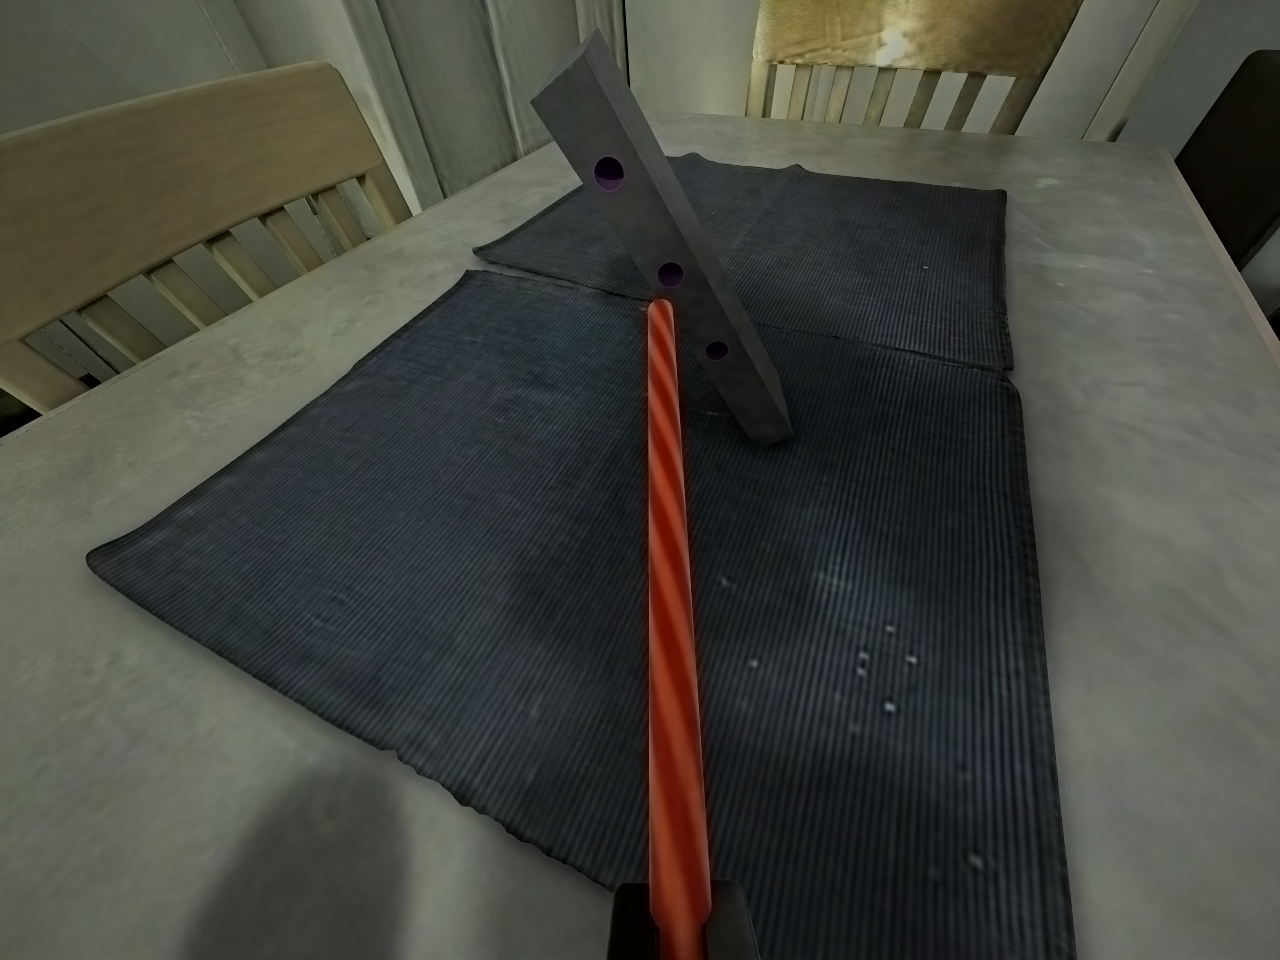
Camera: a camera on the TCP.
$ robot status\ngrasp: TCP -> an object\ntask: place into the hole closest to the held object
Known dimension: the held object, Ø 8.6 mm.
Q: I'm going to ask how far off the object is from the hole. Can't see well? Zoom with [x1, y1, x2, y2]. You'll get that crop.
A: [580, 160, 760, 340]
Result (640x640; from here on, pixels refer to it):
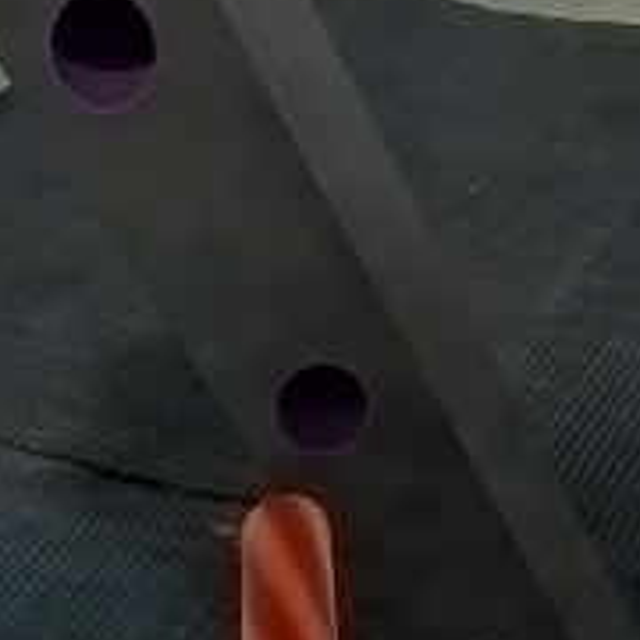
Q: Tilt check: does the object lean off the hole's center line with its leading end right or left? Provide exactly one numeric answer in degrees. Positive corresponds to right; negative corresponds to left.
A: -1.2
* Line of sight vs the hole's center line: 26.5°
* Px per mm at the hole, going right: 8.6
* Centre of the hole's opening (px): (321, 408)
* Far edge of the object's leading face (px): (286, 571)
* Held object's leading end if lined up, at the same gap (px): (326, 594)
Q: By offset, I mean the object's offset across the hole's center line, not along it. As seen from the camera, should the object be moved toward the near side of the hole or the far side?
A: far
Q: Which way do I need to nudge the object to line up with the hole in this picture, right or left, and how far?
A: Right, 4.0 mm
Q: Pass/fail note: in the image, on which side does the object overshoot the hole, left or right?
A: Left
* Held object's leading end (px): (286, 532)
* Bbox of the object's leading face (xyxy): [242, 491, 329, 571]
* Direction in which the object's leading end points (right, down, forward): [0.01, -0.76, 0.64]
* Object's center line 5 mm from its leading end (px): (286, 560)
